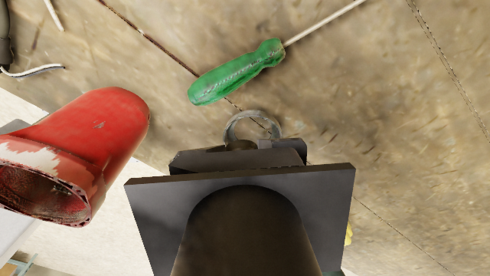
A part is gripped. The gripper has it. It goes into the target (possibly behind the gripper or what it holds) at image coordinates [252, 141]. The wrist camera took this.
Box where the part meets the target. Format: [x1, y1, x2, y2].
[160, 60, 310, 210]
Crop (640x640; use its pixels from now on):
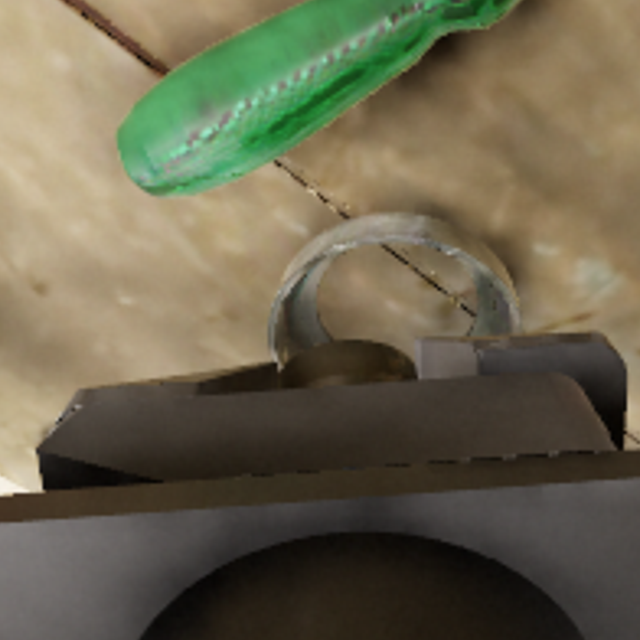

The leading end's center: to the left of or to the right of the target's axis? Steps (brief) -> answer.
Leading end at [347, 377], target at [395, 346]
Gap along the axis ≈ 17.6 mm
Pushed straight in, it lands at [352, 329]
Its miss has a component of 43.3 px to the left
Scale that way ≈ 4.12 px/mm
Offset = 43.3 / 4.12 = 10.5 mm
Answer: Left

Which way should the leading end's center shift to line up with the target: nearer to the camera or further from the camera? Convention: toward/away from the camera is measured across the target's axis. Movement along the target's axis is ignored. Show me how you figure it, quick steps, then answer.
Leading end at [347, 377], target at [395, 346]
Gap along the axis ≈ 17.6 mm
Pushed straight in, it lands at [352, 329]
Its miss has a component of 13.3 px nearer to the camera
Scale that way ≈ 3.22 px/mm
Offset = 13.3 / 3.22 = 4.1 mm
Answer: Further

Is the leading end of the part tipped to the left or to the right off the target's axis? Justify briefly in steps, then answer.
Leading end at [347, 377]
10 mm back along its center line: [350, 416]
If it were straight, that would be at [344, 408]
The difference has a component of 5.9 px to the right
At about 4.59 px/mm, that's 5.9 / 4.59 = 1.3 mm
Its back end leans asin(1.3 / 10) = 7° that way, so its leading end points to the left
Answer: Left

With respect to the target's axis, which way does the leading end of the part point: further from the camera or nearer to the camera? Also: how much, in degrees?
Nearer, 17°

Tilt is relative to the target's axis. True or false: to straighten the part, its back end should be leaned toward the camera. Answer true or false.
true

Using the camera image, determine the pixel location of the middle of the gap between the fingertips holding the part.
[347, 378]

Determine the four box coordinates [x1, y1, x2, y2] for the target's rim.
[274, 244, 516, 432]

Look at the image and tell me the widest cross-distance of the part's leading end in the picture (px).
140 px

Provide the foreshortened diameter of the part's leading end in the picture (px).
74 px

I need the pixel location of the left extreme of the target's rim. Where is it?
[274, 337]

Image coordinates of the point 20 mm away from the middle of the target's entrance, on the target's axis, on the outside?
[392, 401]

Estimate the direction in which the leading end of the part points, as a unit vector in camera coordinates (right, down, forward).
[-0.06, -0.82, 0.57]

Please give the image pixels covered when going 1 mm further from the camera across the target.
3.2

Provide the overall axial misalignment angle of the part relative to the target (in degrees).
18°
